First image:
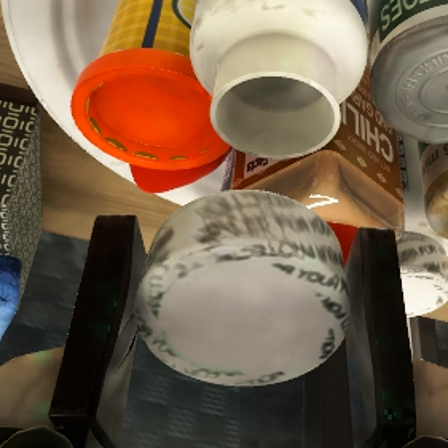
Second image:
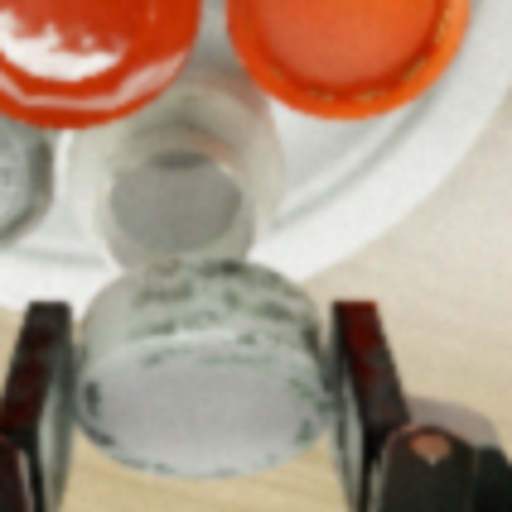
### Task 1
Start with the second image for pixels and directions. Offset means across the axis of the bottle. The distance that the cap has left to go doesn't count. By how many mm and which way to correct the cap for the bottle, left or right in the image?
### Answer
4.2 mm left

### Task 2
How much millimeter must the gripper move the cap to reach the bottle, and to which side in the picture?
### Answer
4.2 mm to the left

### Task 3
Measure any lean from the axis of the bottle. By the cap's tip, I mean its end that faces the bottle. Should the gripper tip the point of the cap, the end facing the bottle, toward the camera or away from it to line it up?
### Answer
Away from it

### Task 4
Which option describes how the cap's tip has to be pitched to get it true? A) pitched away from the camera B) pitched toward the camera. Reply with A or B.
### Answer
A

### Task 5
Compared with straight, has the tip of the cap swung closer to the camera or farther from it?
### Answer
closer
